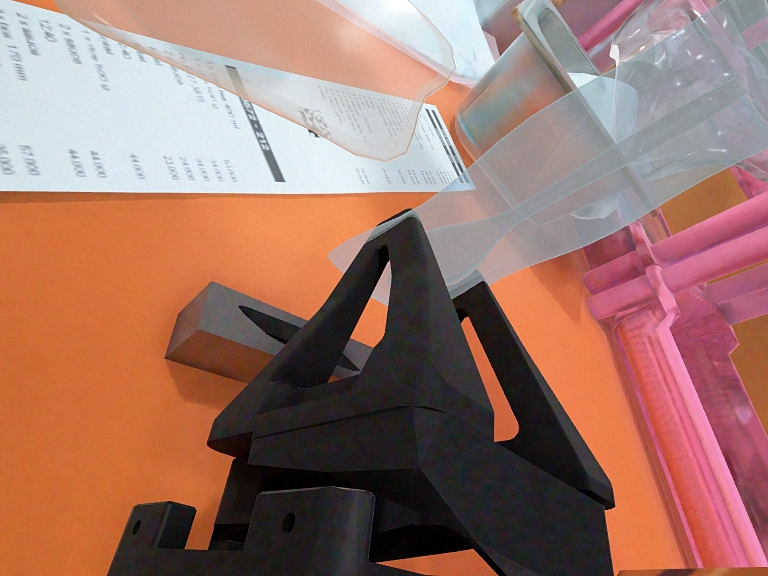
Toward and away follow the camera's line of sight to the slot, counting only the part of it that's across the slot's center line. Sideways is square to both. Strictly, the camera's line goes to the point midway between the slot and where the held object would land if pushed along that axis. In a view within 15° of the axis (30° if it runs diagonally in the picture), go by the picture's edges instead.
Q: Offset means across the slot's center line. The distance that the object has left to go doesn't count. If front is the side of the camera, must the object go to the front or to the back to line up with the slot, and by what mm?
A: To the front, 19.3 mm.
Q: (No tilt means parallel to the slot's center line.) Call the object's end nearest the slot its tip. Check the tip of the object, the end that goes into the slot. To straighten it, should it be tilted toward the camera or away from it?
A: Away from it
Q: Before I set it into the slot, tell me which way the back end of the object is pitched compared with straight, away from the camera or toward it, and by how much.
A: Away from the camera by 8.6°
